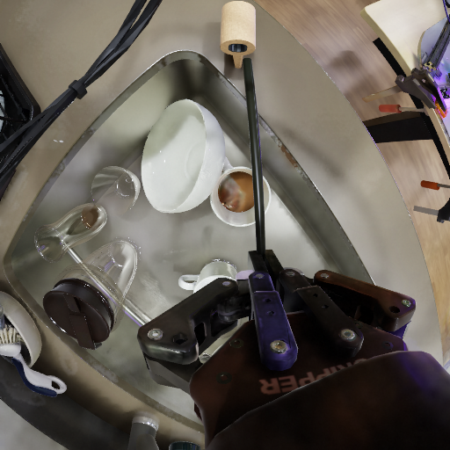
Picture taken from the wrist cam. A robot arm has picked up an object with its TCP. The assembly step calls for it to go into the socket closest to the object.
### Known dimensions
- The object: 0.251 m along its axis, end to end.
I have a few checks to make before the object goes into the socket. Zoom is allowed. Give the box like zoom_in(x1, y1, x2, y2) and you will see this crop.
zoom_in(200, 10, 300, 110)
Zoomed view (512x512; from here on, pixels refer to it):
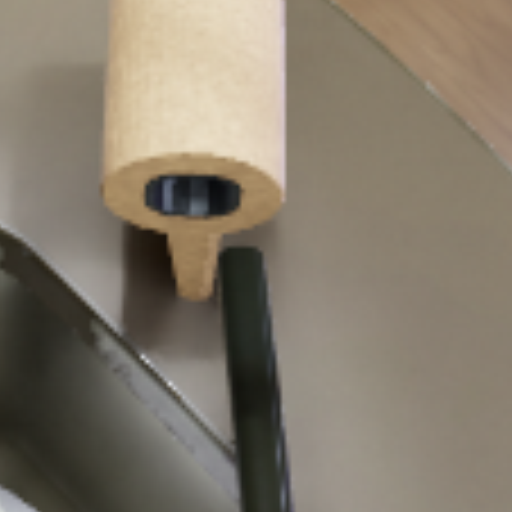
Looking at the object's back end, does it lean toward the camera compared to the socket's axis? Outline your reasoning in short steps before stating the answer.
If it were straight, the object would be seen about 63° from end-on
It's seen about 50° from end-on
Its back end leans 63 - 50 = 13° toward the camera, so its leading end points away from the camera
Answer: yes
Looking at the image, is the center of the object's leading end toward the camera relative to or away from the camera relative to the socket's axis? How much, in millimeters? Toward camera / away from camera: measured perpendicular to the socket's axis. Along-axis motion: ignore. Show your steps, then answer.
Leading end at [239, 256], socket at [192, 196]
Gap along the axis ≈ 7.0 mm
Pushed straight in, it lands at [239, 221]
Its miss has a component of 23.9 px away from the camera
Scale that way ≈ 2.8 px/mm
Offset = 23.9 / 2.8 = 8.5 mm
Answer: away, 8.5 mm
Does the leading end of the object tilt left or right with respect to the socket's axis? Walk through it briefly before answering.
Leading end at [239, 256]
30 mm back along its center line: [255, 398]
If it were straight, that would be at [236, 416]
The difference has a component of 17.3 px right
At about 6.5 px/mm, that's 17.3 / 6.5 = 2.7 mm
Its back end leans asin(2.7 / 30) = 5° that way, so its leading end points left
Answer: left
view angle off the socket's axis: 60°
